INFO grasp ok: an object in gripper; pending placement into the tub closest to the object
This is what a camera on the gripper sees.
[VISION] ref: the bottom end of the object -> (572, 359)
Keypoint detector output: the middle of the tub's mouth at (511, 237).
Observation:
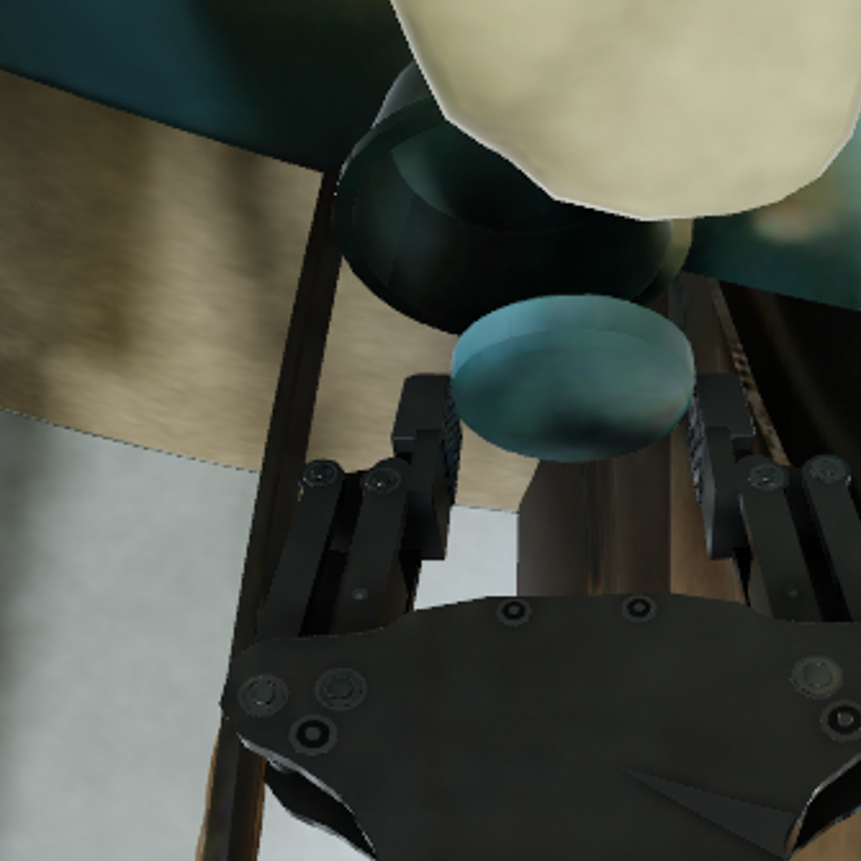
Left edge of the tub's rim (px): (352, 231)
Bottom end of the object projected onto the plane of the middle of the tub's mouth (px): (570, 251)
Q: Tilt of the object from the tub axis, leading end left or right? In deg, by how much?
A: Right, 0.1°
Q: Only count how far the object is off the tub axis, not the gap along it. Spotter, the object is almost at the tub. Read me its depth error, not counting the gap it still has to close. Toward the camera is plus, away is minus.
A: -4 mm
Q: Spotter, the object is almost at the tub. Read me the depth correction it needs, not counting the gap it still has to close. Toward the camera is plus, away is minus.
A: +4 mm
